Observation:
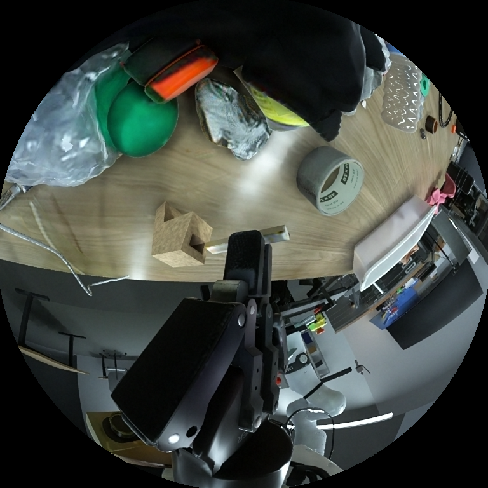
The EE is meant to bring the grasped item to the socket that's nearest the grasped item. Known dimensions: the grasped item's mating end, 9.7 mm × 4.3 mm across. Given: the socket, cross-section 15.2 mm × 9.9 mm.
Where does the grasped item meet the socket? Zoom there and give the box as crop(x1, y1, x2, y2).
crop(160, 200, 260, 300)
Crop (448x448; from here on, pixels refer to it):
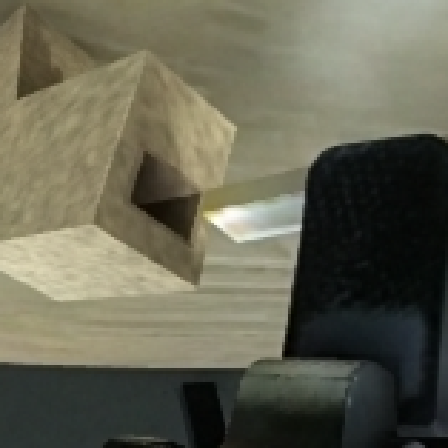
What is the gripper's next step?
Swing the grasped item's tail end 2° down in the image and 3° towards the camera, pivoting on its leading end. Turn it 6° counterclockwise, as seen from its tail end. Move the grasped item 4.8 mm up in the image. Then slide it straight in.
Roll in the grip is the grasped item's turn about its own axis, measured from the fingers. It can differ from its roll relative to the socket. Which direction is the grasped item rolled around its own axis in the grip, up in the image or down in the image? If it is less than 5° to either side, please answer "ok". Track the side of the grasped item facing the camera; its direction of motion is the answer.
Up
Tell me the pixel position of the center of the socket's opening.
(167, 197)
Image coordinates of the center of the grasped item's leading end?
(219, 217)
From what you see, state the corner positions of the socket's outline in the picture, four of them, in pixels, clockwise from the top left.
(144, 150), (201, 192), (189, 242), (129, 202)
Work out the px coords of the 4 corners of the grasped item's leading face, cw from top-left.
(205, 190), (238, 222), (232, 244), (198, 212)
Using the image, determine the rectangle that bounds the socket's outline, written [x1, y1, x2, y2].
[129, 150, 201, 242]
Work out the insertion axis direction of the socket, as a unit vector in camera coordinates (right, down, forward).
[-0.87, 0.13, 0.48]
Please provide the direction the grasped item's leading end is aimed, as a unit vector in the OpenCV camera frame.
[-0.88, 0.18, 0.43]
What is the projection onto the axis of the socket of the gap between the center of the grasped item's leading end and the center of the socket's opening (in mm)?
11.5 mm
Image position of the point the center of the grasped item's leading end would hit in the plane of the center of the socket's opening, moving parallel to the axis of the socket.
(169, 225)
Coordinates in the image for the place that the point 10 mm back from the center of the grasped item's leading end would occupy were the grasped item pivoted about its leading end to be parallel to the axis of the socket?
(267, 209)
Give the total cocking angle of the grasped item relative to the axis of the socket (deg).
4°
